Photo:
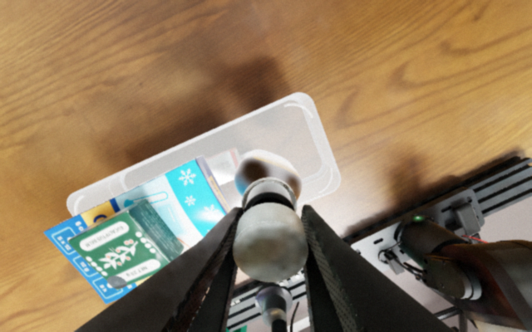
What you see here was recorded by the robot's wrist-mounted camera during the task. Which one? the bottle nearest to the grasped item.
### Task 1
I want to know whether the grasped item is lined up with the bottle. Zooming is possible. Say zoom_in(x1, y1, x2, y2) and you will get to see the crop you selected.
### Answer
zoom_in(220, 160, 340, 280)
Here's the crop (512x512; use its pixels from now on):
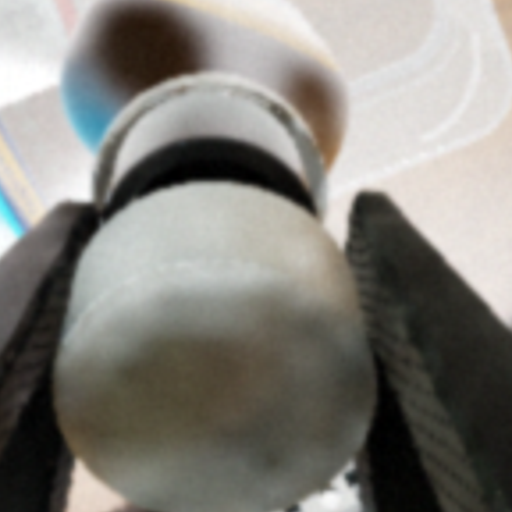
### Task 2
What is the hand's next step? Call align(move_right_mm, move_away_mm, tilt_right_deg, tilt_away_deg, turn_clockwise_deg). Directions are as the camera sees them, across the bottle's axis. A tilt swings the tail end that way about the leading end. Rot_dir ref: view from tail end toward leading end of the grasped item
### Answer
align(-0.1, -5.5, 1, -6, 0)
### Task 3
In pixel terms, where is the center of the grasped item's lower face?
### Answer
x=213, y=308
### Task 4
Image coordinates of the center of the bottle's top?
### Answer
x=210, y=242
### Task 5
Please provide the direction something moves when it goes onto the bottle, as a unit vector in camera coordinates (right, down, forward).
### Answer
[0.00, -0.20, 0.98]
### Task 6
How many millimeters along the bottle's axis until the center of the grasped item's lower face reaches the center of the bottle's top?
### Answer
4.1 mm
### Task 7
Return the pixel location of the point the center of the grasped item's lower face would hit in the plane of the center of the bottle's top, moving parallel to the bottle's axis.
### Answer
x=213, y=288
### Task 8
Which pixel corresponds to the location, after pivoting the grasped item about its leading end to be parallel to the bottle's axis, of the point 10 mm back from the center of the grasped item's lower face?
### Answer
x=215, y=364
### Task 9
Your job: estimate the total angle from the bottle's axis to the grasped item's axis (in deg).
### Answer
7°
